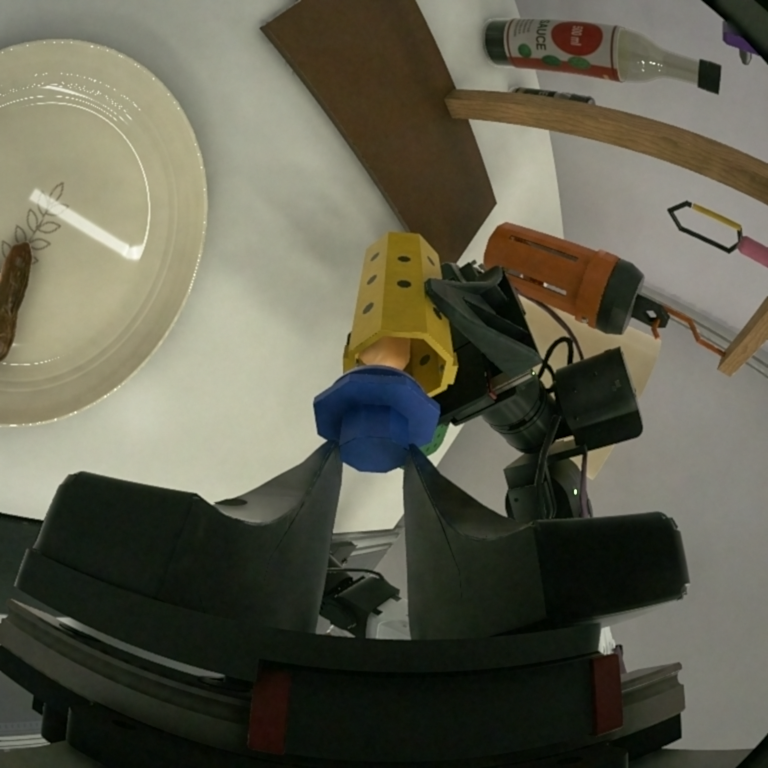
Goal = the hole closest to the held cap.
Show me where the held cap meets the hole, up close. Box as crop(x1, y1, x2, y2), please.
crop(270, 270, 480, 480)
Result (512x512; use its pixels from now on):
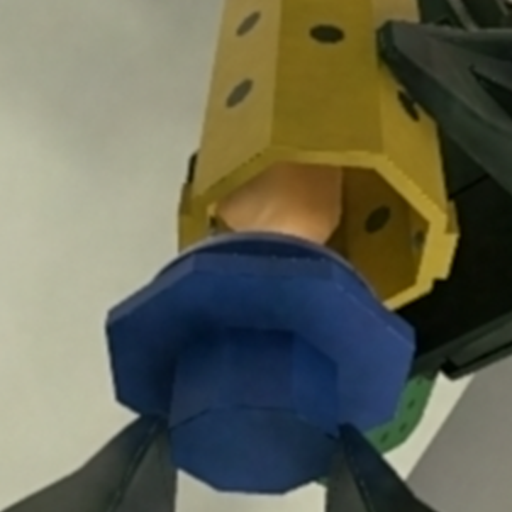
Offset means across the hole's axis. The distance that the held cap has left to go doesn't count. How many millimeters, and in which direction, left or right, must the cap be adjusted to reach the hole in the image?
8.8 mm, right
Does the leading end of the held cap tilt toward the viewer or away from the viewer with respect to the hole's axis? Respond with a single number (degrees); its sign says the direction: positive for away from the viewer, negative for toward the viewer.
0
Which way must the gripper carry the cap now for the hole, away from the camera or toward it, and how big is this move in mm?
Away from the camera, 5.5 mm.
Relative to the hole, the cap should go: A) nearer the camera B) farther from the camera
B
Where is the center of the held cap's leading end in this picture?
[261, 305]
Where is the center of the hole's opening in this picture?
[315, 247]
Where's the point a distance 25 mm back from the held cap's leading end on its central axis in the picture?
[253, 431]
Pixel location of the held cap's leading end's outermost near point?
[262, 226]
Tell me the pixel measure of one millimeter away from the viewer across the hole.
3.9
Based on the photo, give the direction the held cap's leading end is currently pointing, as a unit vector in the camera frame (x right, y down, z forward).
[0.04, -0.73, 0.68]
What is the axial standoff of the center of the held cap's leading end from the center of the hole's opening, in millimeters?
19.6 mm
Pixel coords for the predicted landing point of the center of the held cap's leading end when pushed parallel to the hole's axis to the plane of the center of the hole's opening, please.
[267, 223]
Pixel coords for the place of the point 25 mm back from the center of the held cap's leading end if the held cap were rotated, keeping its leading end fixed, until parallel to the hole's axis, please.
[253, 431]
